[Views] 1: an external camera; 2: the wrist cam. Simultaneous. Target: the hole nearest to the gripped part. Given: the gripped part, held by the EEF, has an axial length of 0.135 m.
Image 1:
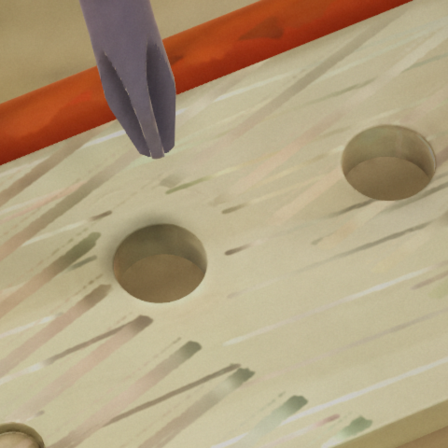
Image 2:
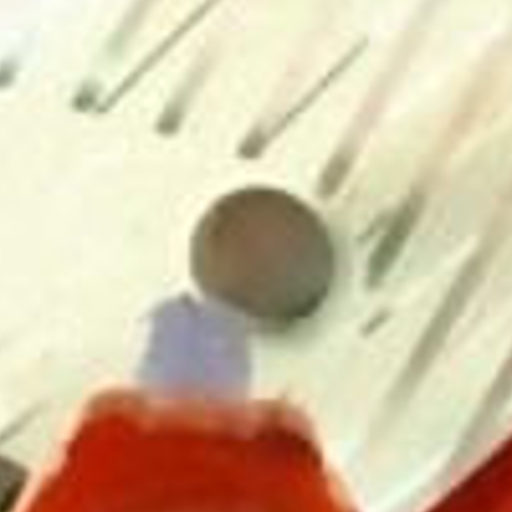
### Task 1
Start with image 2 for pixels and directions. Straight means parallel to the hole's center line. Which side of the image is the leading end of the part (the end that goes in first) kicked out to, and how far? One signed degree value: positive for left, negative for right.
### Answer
13°
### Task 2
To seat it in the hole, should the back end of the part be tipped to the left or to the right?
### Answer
left
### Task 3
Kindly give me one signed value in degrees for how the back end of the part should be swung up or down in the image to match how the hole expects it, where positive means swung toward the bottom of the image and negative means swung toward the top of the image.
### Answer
-10°
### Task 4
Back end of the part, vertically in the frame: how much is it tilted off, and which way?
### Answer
10°, down
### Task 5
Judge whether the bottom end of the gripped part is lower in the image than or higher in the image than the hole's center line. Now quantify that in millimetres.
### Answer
lower, 3 mm
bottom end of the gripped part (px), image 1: (157, 150)
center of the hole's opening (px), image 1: (160, 262)
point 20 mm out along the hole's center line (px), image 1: (152, 191)
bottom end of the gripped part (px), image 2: (193, 316)
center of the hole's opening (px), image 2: (259, 259)
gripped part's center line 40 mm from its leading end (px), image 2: (190, 478)
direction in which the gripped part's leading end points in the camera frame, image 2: [0.04, -0.05, 1.00]
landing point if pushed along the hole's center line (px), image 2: (254, 285)
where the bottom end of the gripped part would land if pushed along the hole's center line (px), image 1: (168, 250)
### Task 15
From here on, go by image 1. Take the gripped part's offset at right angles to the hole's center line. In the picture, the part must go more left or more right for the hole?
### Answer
More left
